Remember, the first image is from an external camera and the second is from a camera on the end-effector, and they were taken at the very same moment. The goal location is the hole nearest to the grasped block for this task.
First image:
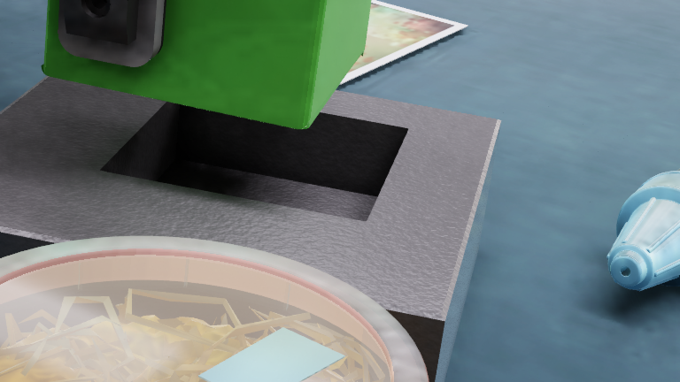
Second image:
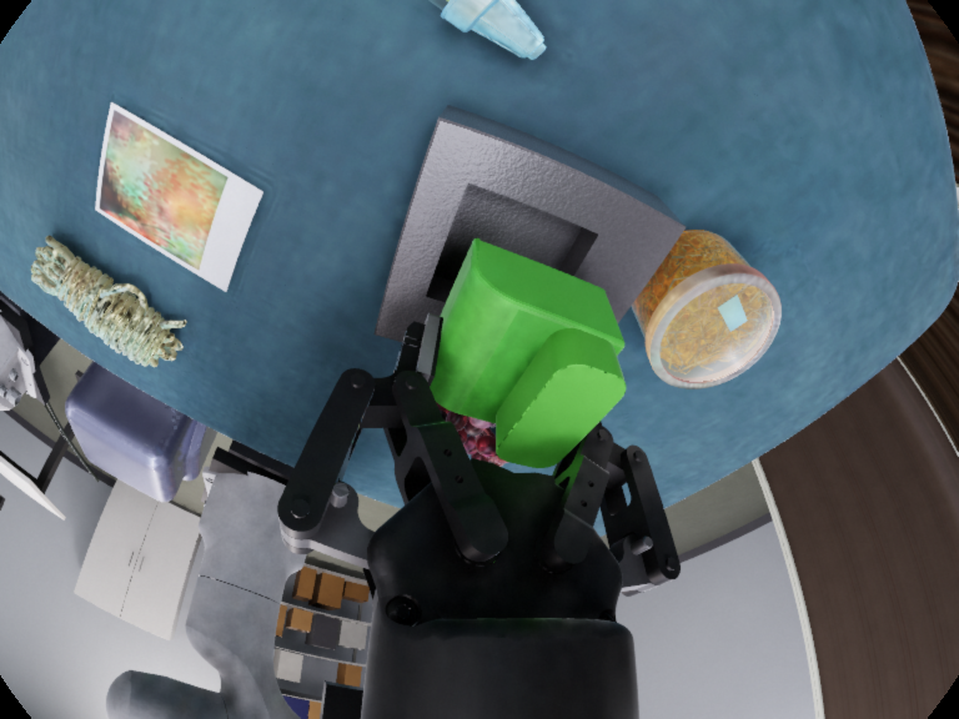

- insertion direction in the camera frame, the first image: [-0.12, 0.91, 0.40]
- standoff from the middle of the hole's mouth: 22.1 mm
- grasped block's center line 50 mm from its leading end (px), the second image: (518, 400)
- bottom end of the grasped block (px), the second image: (513, 318)
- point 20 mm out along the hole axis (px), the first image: (272, 73)
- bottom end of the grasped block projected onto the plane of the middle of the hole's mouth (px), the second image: (511, 291)
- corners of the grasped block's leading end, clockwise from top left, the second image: (474, 236), (606, 289), (541, 381), (427, 345)
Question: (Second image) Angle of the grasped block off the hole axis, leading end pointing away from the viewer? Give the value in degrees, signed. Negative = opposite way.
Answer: 1
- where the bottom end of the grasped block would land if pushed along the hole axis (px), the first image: (206, 148)
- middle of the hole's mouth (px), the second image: (508, 265)
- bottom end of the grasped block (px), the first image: (213, 64)
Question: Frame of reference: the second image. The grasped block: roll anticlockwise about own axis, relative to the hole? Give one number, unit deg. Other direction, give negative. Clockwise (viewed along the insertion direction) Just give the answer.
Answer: -1
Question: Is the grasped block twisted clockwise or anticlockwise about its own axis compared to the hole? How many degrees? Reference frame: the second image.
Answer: clockwise, 1°
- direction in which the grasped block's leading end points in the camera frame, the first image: [-0.14, 0.91, 0.39]
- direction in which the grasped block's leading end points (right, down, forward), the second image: [0.03, -0.68, 0.73]
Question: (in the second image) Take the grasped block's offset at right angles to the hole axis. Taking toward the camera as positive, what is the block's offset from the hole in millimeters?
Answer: -15.2 mm
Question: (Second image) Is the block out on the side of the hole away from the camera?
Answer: Yes
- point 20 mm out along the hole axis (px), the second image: (510, 288)
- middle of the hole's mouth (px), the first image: (265, 147)
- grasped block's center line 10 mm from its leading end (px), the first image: (217, 25)
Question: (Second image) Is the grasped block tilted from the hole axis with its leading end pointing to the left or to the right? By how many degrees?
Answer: 0°
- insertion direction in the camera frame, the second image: [0.02, -0.70, 0.72]
